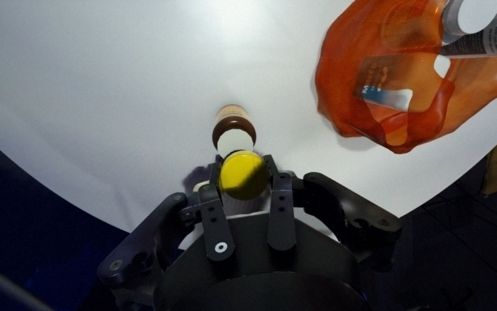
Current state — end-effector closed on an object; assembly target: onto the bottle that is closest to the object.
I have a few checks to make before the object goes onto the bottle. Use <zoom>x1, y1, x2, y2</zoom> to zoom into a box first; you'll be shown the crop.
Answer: <zoom>180, 120, 290, 230</zoom>
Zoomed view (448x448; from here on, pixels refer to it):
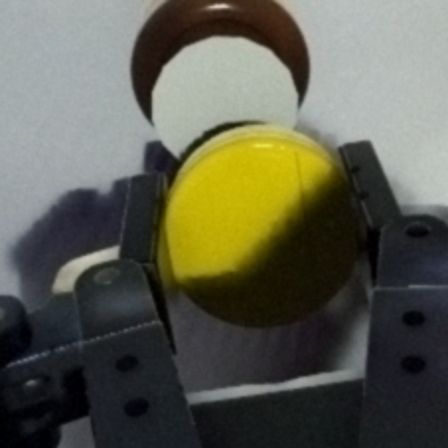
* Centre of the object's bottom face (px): (260, 215)
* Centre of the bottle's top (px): (225, 108)
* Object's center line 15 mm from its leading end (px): (262, 237)
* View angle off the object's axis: 17°
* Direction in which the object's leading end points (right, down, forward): [-0.05, -0.21, 0.98]
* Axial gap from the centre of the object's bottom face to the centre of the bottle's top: 37 mm
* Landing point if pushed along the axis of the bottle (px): (249, 147)
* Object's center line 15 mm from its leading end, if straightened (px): (266, 251)
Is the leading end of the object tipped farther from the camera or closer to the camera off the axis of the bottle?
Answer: Farther
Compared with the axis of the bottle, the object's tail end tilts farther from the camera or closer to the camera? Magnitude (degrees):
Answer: Closer, 12°
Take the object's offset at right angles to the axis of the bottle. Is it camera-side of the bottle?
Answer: No.
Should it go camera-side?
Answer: Yes.
